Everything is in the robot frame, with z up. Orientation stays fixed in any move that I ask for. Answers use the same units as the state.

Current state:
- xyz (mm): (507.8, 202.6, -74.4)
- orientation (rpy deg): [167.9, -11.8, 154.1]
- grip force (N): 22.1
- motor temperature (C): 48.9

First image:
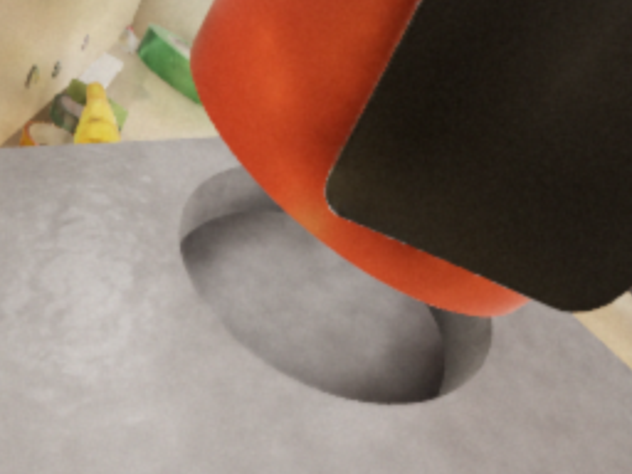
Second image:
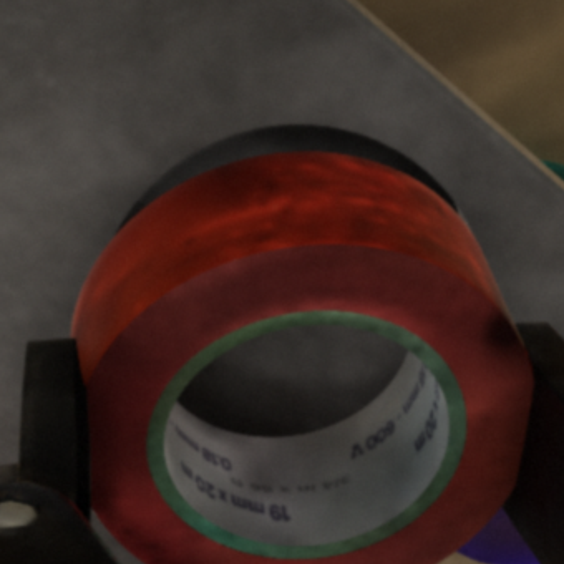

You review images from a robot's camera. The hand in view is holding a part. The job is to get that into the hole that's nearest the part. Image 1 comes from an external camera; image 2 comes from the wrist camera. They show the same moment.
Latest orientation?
[167.9, -11.8, 154.1]

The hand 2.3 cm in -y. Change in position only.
(0.0, -23.0, 0.0)
